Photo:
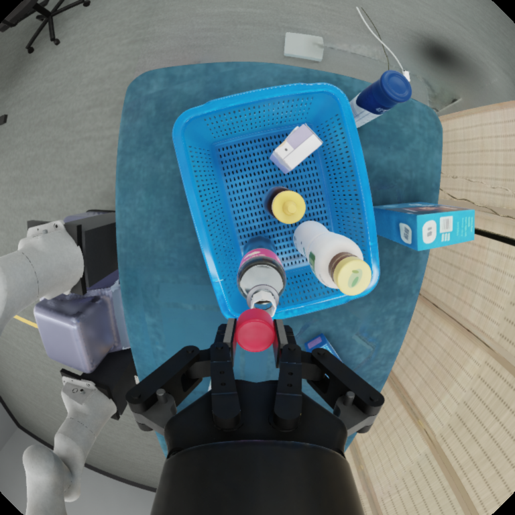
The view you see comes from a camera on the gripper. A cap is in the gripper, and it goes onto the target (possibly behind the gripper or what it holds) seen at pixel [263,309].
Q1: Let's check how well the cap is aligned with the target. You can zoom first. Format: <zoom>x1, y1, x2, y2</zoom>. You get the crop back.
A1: <zoom>200, 260, 300, 360</zoom>
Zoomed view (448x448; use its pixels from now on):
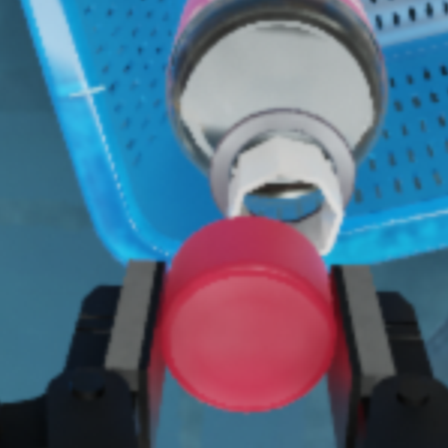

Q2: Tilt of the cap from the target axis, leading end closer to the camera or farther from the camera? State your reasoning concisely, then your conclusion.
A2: If it were straight, the cap would be seen about 32° from end-on
It's seen about 28° from end-on
Its rear end leans 32 - 28 = 4° closer to the camera, so its leading end points farther from the camera
=> Farther

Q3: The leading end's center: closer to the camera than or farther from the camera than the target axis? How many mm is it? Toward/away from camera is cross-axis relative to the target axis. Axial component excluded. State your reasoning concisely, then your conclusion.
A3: Leading end at (247,289), target at (285,221)
Gap along the axis ≈ 32.4 mm
Pushed straight on, it lands at (248,209)
Its miss has a component of 13.0 px closer to the camera
Scale that way ≈ 4.13 px/mm
Offset = 13.0 / 4.13 = 3.1 mm
=> Closer, 3.1 mm
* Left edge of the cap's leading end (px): (166,291)
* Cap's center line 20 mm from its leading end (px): (247,343)
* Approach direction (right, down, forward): [-0.01, -0.27, 0.96]
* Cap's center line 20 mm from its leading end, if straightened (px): (247,350)
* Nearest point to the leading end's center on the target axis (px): (290,302)
